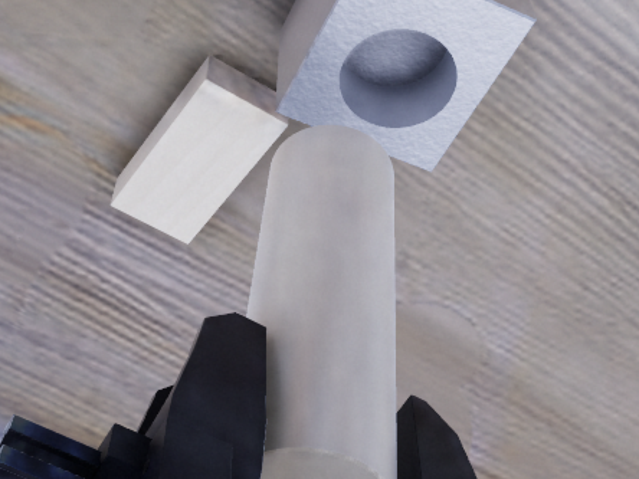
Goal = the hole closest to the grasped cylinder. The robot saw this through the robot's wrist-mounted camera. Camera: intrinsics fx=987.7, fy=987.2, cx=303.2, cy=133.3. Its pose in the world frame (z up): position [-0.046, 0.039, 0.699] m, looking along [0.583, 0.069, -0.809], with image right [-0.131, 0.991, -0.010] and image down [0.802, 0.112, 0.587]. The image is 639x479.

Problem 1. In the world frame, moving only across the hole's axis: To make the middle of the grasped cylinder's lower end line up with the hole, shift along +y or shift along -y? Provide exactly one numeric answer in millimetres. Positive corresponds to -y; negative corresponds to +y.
-16

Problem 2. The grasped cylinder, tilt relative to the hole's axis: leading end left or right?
Right

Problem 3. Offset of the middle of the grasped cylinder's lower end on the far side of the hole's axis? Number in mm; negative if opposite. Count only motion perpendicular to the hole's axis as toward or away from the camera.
6

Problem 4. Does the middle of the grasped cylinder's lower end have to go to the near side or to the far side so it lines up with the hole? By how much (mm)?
6 mm to the near side

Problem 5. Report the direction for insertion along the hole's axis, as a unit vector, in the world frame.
[0.00, 0.00, -1.00]

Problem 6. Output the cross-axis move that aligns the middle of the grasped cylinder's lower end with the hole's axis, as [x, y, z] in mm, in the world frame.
[-10.2, 16.3, 0.0]

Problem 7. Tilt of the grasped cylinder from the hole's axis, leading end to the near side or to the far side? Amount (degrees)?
1° to the far side
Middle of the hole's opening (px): (398, 80)
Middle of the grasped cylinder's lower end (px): (331, 175)
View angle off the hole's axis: 33°
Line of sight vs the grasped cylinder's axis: 37°
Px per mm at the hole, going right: 3.9
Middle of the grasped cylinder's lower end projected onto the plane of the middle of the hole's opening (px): (330, 105)
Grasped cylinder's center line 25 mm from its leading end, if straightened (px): (333, 246)
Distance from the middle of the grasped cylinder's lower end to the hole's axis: 19 mm
